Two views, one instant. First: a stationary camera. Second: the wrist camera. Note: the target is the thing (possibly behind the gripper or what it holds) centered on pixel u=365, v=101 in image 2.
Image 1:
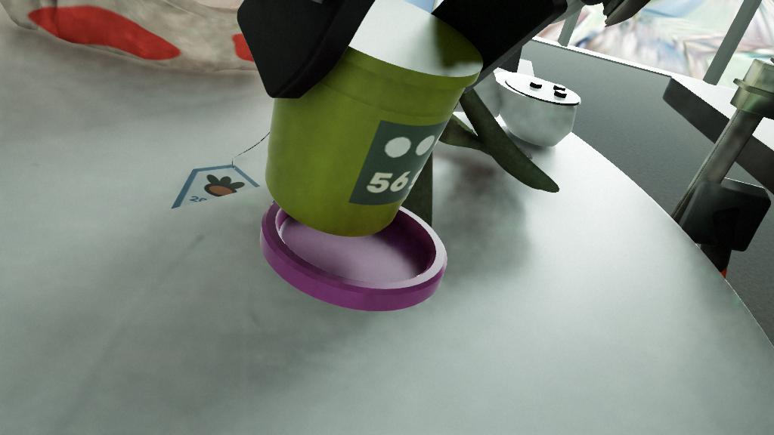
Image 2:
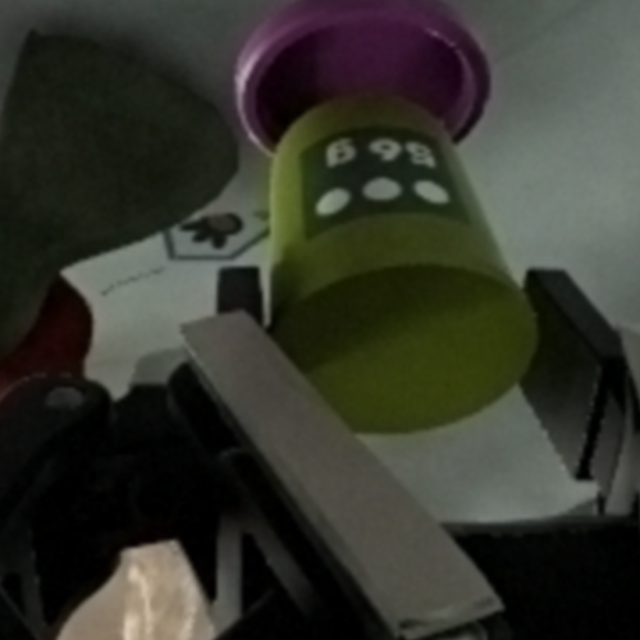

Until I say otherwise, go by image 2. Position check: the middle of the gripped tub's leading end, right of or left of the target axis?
Left
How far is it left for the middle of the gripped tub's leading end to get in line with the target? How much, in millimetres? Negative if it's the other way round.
-1.8
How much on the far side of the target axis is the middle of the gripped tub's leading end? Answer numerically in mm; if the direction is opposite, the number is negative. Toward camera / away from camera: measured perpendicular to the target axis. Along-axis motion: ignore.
12.8
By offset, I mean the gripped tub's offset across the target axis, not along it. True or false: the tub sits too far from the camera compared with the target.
True
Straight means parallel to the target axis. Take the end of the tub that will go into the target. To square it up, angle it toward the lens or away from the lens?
Toward the lens
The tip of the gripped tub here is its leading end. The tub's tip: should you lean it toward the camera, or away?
toward
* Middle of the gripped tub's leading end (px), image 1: (330, 193)
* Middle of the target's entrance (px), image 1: (357, 232)
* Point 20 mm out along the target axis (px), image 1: (375, 165)
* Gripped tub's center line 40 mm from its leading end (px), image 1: (380, 61)
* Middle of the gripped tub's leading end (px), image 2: (363, 163)
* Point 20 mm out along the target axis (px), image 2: (374, 182)
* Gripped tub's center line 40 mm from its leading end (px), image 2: (385, 316)
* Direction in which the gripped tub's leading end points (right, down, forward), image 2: [0.00, -0.69, 0.72]
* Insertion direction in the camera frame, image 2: [0.01, -0.80, 0.60]
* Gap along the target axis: 5.0 mm
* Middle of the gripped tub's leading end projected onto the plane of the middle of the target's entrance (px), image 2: (361, 144)
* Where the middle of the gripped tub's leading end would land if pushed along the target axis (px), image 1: (327, 208)
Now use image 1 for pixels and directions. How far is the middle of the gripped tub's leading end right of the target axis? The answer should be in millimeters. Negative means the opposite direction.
-9.5
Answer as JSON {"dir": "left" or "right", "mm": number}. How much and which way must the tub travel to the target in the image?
{"dir": "right", "mm": 9.5}
